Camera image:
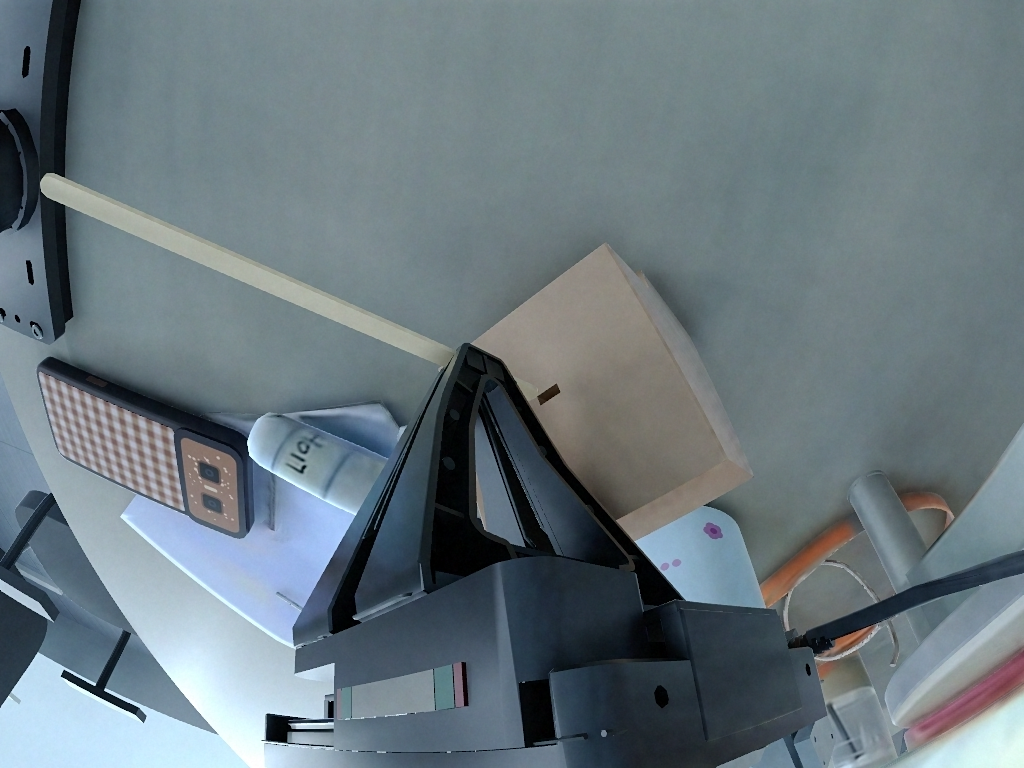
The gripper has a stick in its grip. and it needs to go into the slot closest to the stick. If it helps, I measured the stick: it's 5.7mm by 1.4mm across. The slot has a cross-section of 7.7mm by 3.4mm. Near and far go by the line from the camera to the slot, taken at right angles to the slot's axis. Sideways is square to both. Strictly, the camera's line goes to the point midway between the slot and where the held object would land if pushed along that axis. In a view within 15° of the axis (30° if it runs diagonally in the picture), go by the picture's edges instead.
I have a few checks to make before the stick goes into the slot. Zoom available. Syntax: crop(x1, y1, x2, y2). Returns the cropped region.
crop(480, 350, 580, 450)
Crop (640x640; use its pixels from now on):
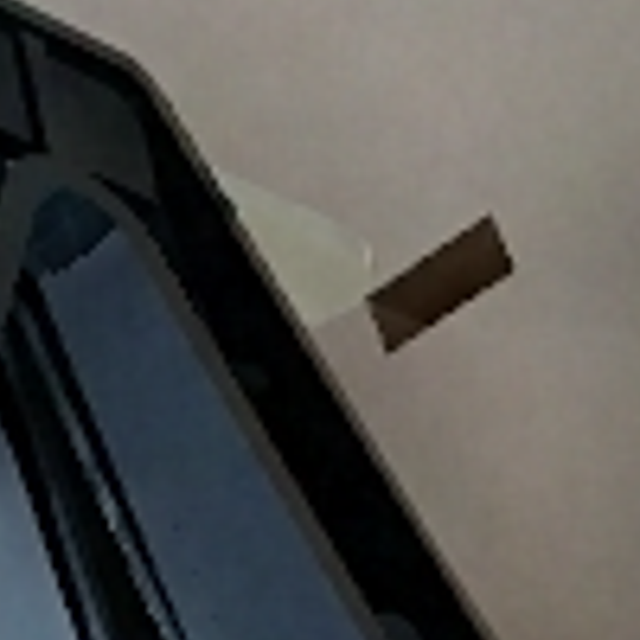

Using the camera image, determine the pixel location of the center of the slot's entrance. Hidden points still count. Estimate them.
(439, 284)

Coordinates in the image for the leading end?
(355, 293)

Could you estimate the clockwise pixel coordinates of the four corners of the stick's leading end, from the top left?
(318, 308), (389, 253), (394, 278), (322, 333)

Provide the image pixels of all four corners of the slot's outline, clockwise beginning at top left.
(364, 297), (491, 212), (516, 271), (387, 356)

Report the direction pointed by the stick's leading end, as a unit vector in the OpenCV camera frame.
[0.75, 0.33, 0.57]

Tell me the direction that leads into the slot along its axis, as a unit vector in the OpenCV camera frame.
[0.59, 0.27, 0.76]

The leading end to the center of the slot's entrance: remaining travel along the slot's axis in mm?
6 mm

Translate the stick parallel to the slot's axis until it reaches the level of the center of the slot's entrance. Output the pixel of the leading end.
(421, 324)

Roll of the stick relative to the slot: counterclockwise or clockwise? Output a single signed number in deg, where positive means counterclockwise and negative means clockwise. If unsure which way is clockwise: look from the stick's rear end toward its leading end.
-4

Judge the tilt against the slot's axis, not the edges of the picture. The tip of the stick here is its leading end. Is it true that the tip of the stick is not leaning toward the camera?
No

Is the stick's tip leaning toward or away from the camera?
It's leaning toward the camera.

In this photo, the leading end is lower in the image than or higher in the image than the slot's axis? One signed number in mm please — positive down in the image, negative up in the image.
2

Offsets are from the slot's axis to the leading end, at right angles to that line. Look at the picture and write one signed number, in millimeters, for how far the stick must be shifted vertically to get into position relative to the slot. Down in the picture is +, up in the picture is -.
-2 mm
